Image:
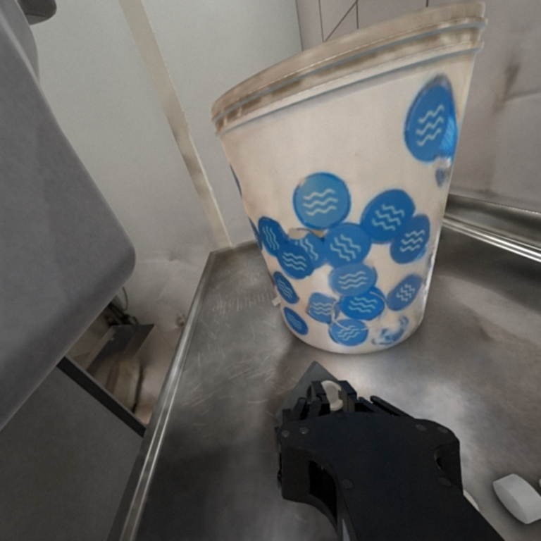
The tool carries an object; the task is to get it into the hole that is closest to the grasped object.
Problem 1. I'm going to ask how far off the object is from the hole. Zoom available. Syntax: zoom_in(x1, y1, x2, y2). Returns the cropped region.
zoom_in(280, 330, 380, 430)
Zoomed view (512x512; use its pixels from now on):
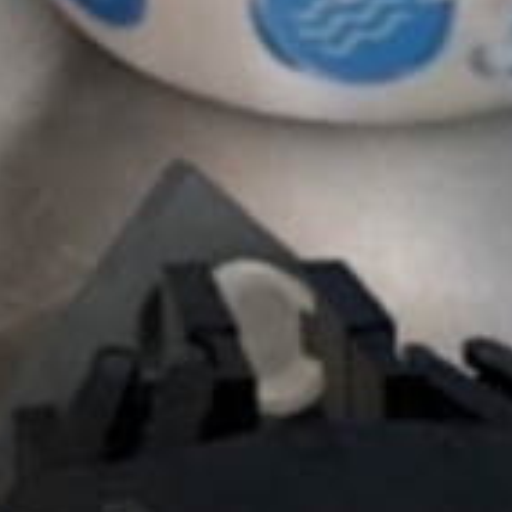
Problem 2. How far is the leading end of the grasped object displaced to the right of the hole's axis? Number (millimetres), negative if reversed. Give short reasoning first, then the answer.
Leading end at [249, 324], hole at [192, 335]
Gap along the axis ≈ 14.2 mm
Pushed straight in, it lands at [227, 307]
Its miss has a component of 37.2 px right
Scale that way ≈ 5.77 px/mm
Offset = 37.2 / 5.77 = 6.4 mm
So: 6.4
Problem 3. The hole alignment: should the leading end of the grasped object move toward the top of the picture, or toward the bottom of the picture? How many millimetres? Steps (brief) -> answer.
Leading end at [249, 324], hole at [192, 335]
Gap along the axis ≈ 14.2 mm
Pushed straight in, it lands at [227, 307]
Its miss has a component of 27.7 px toward the top of the picture
Scale that way ≈ 6.54 px/mm
Offset = 27.7 / 6.54 = 4.2 mm
So: Down, 4.2 mm
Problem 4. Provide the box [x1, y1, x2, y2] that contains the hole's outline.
[136, 273, 248, 399]
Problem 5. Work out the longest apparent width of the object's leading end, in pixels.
133 px
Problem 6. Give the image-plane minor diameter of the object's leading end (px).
114 px
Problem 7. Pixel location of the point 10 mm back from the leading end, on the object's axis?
[264, 336]
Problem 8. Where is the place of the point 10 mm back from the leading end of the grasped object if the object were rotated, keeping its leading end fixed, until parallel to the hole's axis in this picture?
[266, 338]
